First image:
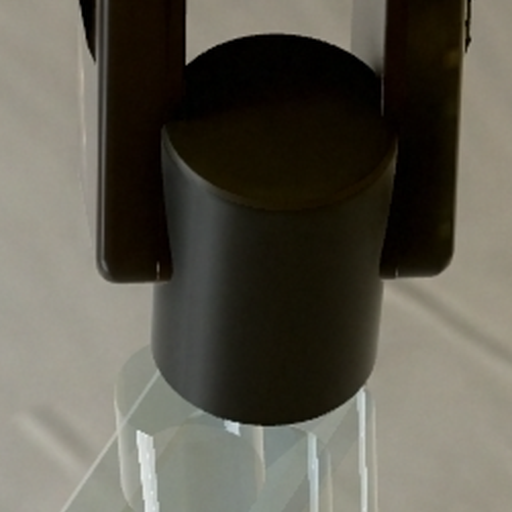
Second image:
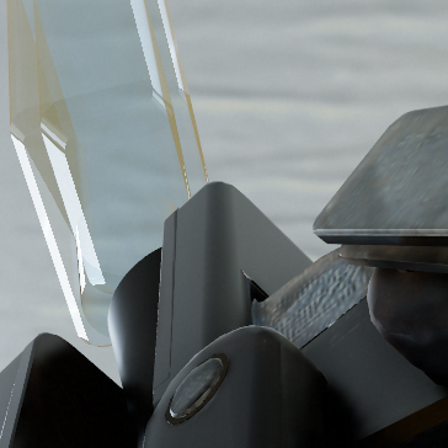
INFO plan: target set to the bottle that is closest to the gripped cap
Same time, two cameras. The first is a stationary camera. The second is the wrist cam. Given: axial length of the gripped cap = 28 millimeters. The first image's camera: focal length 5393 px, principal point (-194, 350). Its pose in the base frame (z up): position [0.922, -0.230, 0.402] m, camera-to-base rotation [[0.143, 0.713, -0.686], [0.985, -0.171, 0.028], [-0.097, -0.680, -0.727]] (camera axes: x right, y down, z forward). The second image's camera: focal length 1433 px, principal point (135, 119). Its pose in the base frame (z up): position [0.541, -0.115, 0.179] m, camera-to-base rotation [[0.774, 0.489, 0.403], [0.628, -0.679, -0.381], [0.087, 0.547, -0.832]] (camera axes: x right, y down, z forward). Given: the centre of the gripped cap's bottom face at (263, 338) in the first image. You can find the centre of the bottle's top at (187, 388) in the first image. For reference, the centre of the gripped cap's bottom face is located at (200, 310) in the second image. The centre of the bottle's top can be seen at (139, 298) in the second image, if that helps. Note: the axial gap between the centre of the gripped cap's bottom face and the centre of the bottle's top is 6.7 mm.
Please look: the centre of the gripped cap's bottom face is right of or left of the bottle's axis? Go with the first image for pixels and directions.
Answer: Right
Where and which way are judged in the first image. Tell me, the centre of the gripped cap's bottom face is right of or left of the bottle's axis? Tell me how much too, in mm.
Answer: Right, 7 mm
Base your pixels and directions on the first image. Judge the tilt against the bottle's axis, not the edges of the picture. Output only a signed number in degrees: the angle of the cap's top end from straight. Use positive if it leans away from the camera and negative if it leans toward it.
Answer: -2
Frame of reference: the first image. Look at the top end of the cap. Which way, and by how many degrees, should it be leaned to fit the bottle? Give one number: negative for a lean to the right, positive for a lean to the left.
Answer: +5°
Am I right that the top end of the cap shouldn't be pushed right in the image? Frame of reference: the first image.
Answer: Yes
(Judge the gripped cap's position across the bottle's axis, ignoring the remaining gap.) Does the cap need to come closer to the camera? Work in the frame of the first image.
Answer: No.
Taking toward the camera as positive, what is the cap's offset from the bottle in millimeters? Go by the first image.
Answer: 1 mm
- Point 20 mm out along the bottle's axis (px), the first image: (176, 224)
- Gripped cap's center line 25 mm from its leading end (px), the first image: (278, 136)
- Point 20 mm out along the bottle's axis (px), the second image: (157, 435)
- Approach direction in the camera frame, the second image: [-0.09, -0.55, 0.83]
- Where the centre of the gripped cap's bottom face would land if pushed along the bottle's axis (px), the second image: (192, 268)
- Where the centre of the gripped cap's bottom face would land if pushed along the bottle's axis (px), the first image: (266, 392)
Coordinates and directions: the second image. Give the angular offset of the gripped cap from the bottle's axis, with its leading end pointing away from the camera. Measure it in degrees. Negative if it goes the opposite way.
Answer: 1
